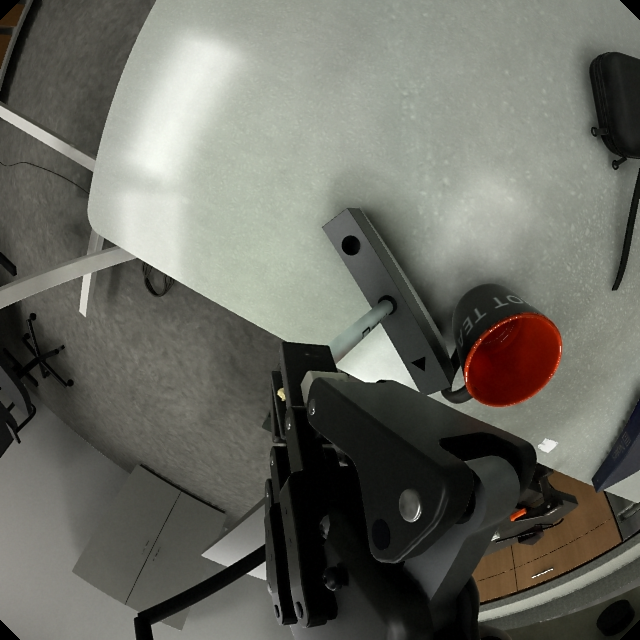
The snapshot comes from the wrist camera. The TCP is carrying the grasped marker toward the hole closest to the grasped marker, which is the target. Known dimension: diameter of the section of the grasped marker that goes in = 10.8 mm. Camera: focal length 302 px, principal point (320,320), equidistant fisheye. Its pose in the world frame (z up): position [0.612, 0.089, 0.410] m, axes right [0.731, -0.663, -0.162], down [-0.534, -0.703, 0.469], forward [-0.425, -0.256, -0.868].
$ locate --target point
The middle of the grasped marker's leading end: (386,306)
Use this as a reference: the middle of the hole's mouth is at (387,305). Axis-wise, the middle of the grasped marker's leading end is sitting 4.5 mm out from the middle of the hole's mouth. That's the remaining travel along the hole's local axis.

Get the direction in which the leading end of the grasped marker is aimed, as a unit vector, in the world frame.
[0.20, -0.32, -0.93]
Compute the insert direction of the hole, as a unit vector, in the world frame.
[0.15, -0.30, -0.94]
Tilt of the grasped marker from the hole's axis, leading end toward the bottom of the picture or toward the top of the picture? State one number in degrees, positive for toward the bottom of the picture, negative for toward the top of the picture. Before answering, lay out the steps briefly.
Leading end at (386,306)
50 mm back along its center line: (360,329)
If it were straight, that would be at (363,328)
The difference has a component of 1.5 px toward the bottom of the picture
At about 1.54 px/mm, that's 1.5 / 1.54 = 1.0 mm
Its back end leans asin(1.0 / 50) = 1° that way, so its leading end points toward the top of the picture
=> -1
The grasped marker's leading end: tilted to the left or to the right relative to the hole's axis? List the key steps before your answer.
Leading end at (386,306)
50 mm back along its center line: (360,329)
If it were straight, that would be at (363,328)
The difference has a component of 3.6 px to the left
At about 1.58 px/mm, that's 3.6 / 1.58 = 2.3 mm
Its back end leans asin(2.3 / 50) = 3° that way, so its leading end points to the right
=> Right
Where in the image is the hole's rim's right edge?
(397,306)
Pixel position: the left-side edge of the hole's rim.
(377,303)
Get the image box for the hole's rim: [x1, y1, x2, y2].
[377, 295, 397, 315]
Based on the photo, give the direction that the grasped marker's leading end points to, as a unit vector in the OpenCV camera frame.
[0.51, -0.32, 0.80]
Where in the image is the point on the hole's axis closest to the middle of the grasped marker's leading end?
(385,306)
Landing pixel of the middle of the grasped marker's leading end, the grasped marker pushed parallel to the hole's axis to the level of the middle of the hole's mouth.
(388,304)
